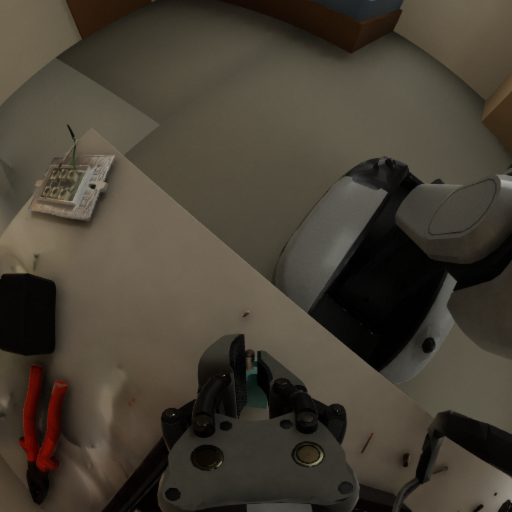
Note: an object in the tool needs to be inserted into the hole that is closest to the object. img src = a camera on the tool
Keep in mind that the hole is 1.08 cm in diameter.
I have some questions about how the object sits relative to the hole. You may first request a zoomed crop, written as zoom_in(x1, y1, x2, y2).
zoom_in(200, 310, 300, 410)
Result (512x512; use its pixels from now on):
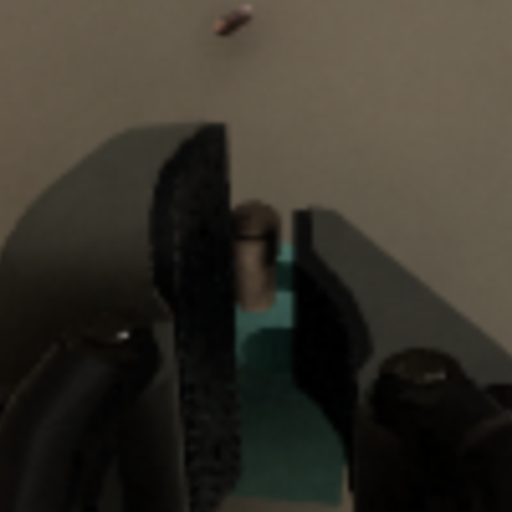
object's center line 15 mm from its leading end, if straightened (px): (260, 219)
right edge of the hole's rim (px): (316, 352)
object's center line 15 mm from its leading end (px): (253, 219)
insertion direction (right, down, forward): [-0.05, 0.97, 0.25]
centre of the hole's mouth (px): (278, 350)
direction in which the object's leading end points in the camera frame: [0.01, 0.97, 0.25]
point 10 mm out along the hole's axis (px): (281, 298)
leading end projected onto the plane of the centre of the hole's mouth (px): (252, 350)
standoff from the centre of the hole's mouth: 9.1 mm

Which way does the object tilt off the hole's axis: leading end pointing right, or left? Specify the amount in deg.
right, 3°
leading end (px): (255, 303)
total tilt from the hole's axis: 3°
